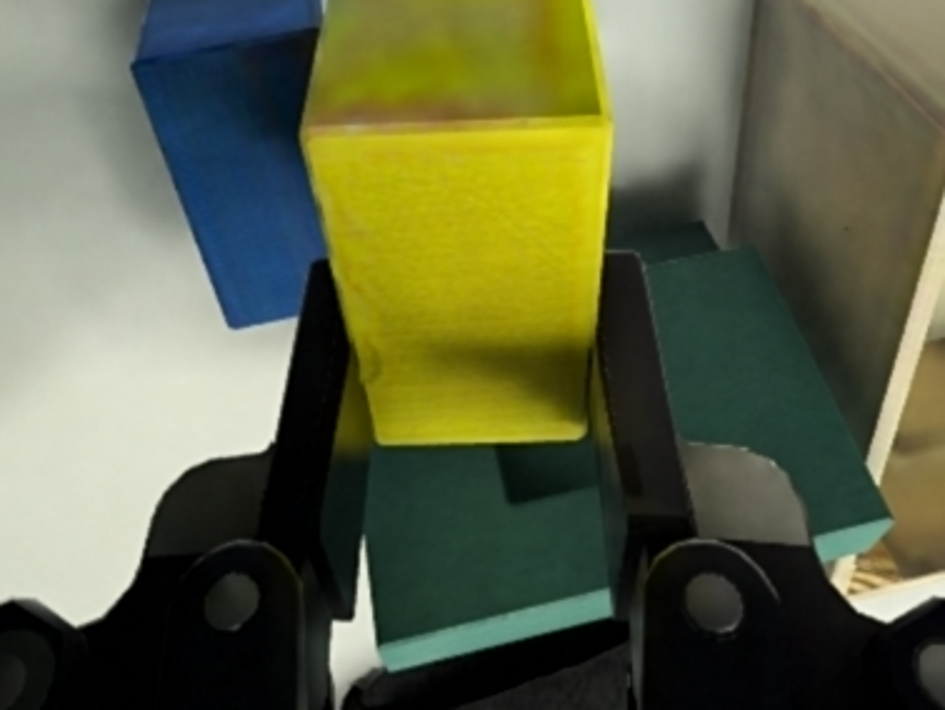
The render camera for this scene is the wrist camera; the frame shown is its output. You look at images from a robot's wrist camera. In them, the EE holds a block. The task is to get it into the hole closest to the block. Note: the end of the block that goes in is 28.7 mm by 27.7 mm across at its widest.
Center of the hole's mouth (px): (570, 403)
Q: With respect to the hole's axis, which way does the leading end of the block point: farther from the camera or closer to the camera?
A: Closer
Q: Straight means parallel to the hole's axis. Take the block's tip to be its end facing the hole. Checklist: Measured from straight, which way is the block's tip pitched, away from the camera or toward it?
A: The tip is pitched 6° toward the camera.
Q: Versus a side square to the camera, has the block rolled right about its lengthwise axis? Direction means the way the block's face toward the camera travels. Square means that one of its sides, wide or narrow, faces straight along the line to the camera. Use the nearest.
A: No
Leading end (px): (478, 353)
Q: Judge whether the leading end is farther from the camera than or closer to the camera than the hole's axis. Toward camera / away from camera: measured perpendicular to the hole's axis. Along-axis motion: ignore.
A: Closer
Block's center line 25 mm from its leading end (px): (469, 246)
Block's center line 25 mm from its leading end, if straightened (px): (469, 262)
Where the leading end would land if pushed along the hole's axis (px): (488, 446)
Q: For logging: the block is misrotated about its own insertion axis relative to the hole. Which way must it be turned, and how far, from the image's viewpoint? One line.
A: counterclockwise 11 degrees
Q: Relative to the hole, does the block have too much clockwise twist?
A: Yes.
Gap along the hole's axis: 35.5 mm
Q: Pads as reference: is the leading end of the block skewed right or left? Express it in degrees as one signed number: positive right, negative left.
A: 0
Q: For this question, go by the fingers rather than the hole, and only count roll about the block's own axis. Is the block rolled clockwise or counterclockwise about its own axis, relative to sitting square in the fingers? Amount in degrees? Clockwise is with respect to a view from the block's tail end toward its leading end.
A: 1° counterclockwise
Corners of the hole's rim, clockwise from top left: (471, 347), (625, 313), (680, 465), (507, 507)
